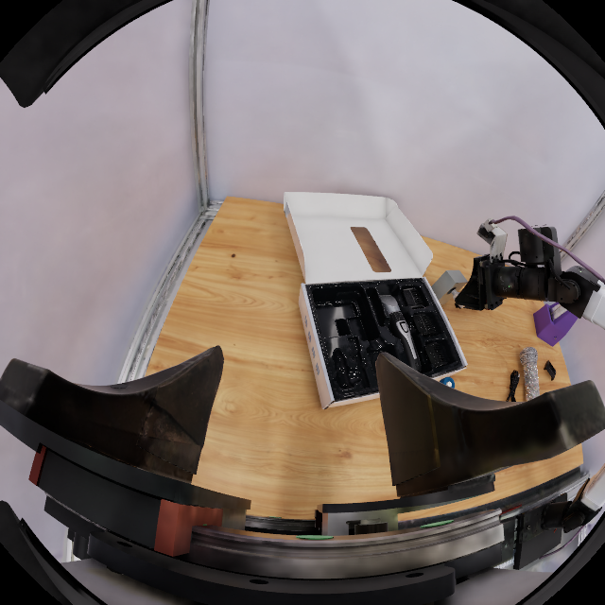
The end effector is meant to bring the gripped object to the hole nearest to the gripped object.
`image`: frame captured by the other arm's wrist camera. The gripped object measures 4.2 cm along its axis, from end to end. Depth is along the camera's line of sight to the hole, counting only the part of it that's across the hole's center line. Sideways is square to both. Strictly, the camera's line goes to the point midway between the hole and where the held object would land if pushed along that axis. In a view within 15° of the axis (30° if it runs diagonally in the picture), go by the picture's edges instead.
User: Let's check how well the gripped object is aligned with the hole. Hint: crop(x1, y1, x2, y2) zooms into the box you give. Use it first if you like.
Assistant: crop(400, 240, 500, 340)
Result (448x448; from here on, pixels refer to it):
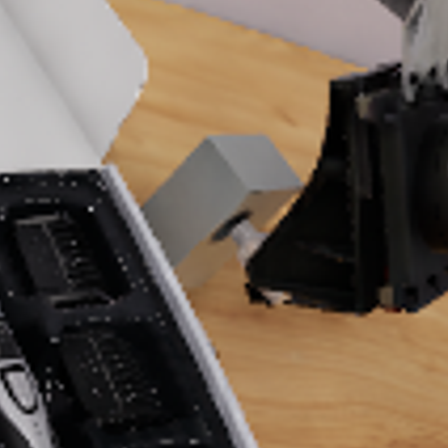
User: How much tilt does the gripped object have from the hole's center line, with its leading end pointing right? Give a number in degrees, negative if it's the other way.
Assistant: -3
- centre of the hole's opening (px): [230, 226]
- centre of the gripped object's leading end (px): [238, 227]
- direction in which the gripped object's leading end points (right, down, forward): [-0.41, -0.76, 0.50]
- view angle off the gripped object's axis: 77°
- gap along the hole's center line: 2.6 mm
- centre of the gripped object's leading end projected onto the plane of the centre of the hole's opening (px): [235, 223]
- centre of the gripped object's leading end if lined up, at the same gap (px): [233, 230]
